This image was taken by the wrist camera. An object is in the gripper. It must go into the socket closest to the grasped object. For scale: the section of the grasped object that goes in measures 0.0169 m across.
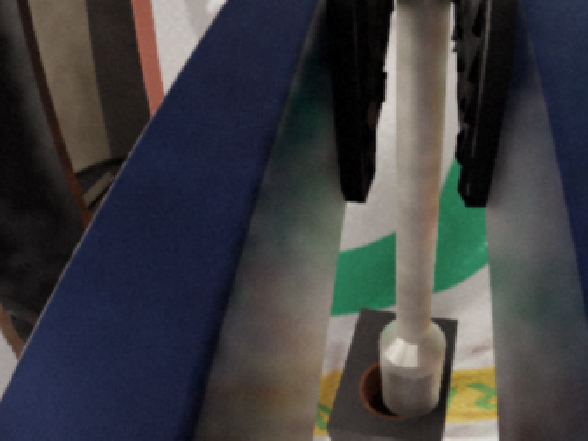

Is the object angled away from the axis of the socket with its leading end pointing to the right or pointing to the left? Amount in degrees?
left, 1°
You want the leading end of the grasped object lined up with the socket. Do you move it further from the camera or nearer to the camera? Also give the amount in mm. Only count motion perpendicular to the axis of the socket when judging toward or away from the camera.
further, 3 mm
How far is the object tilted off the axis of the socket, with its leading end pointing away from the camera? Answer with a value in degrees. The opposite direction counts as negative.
1
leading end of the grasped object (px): (410, 395)
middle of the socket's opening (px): (396, 388)
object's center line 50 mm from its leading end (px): (413, 317)
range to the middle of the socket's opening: 19.0 cm
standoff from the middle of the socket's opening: 1 mm
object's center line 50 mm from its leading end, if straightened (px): (408, 314)
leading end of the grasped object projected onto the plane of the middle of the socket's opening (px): (410, 396)
